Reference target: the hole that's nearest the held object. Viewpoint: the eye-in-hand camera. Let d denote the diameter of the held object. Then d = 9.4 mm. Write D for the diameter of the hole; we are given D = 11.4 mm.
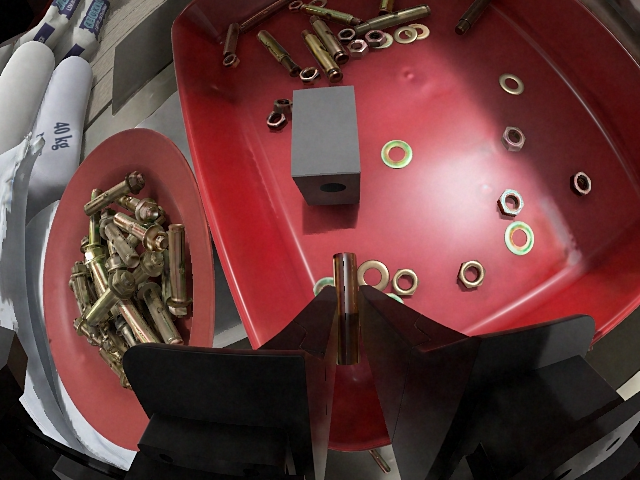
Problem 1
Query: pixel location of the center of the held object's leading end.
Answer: (344, 255)
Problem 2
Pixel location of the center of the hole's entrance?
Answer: (332, 187)
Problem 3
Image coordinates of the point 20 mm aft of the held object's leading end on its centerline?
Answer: (346, 305)
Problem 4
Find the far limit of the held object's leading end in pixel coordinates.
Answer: (344, 257)
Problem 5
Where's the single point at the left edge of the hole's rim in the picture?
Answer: (319, 188)
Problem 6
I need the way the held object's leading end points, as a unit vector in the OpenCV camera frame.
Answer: [-0.02, -0.96, 0.28]
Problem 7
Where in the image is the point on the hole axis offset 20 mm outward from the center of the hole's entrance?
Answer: (334, 234)
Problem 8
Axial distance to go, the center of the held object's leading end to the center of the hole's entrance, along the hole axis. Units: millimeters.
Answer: 28.4 mm
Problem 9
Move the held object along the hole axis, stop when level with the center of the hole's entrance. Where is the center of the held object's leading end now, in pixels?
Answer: (342, 187)
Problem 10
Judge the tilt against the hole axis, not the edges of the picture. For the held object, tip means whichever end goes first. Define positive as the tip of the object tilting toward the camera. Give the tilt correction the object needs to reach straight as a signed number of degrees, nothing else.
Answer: 7
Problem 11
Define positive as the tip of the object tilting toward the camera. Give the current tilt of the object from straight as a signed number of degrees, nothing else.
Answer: -7
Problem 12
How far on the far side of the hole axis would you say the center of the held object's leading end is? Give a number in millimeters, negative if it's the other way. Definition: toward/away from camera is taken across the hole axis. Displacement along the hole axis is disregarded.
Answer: -0.6
